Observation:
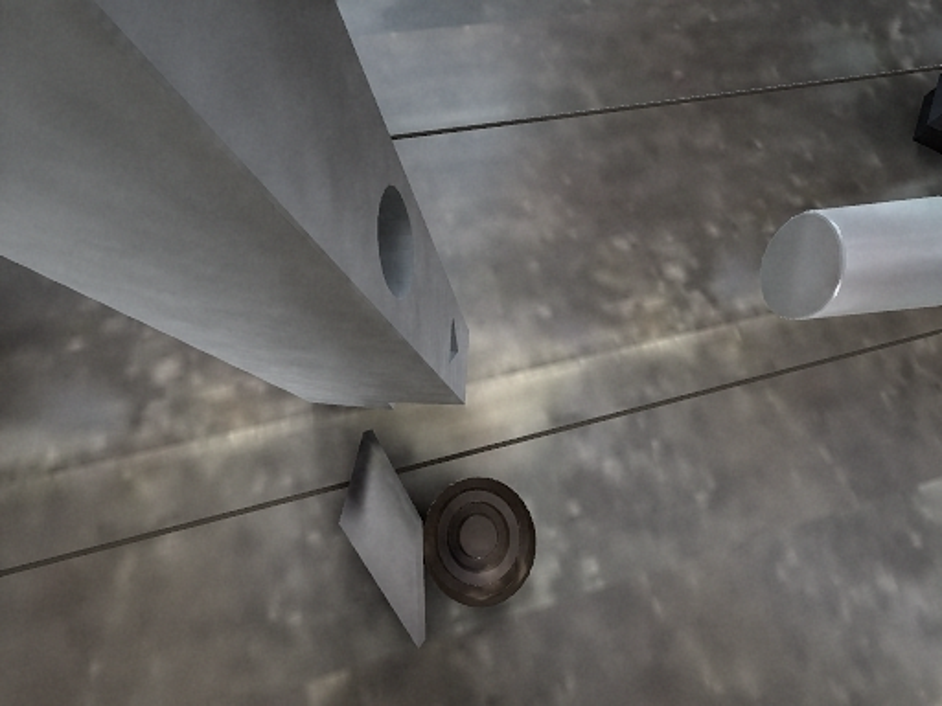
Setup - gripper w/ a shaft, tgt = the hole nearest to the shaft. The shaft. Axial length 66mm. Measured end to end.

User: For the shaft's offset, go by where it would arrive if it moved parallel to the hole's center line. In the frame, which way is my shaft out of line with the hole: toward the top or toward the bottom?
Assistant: bottom
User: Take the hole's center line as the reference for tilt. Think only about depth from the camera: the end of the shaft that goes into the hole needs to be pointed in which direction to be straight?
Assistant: Away from the camera
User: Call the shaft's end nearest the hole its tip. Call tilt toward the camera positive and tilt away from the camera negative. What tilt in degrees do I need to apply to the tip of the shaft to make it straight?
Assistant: -5°
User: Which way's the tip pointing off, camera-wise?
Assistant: Toward the camera.
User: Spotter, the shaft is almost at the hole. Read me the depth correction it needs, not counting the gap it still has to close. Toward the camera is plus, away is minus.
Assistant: +5 mm
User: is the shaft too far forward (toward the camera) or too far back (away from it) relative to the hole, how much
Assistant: too far back, 5 mm
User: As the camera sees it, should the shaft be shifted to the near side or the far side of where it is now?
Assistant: the near side
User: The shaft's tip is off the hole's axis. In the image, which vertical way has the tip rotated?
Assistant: Down
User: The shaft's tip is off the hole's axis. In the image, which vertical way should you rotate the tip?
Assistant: Up
